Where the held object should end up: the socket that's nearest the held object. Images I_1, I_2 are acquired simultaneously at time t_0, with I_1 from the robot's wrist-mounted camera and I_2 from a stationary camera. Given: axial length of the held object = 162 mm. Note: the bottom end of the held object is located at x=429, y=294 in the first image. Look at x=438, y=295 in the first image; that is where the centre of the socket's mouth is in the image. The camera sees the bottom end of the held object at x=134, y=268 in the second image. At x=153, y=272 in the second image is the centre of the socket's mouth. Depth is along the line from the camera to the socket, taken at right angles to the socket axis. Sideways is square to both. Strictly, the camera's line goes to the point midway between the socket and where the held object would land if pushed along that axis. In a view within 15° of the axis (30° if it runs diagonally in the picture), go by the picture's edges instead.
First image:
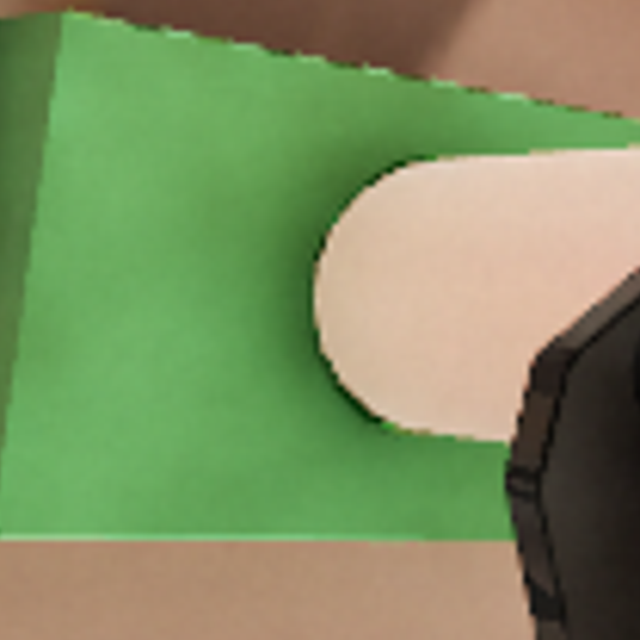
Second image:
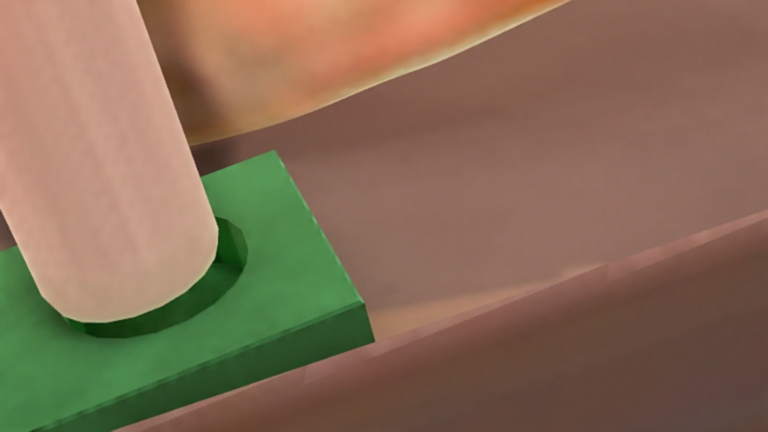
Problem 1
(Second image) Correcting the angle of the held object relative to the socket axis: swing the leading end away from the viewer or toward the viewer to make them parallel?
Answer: Away

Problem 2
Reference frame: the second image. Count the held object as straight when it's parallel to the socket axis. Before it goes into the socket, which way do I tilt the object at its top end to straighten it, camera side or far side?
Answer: Camera side

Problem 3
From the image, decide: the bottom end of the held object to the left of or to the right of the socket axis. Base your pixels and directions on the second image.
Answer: Left

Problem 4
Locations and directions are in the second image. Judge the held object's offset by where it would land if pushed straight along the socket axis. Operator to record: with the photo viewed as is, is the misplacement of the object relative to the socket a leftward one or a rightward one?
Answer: Leftward

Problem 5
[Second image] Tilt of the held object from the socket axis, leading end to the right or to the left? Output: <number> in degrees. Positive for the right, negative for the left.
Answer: 0
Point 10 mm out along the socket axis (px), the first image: x=482, y=301
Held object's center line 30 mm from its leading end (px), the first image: x=572, y=300
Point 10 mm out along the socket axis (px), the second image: x=137, y=231
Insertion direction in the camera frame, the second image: [0.20, 0.79, 0.59]
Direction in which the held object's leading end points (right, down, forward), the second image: [0.22, 0.81, 0.54]
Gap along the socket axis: 2.5 mm
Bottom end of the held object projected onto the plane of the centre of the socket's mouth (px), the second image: x=138, y=278
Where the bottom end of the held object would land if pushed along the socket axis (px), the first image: x=418, y=293
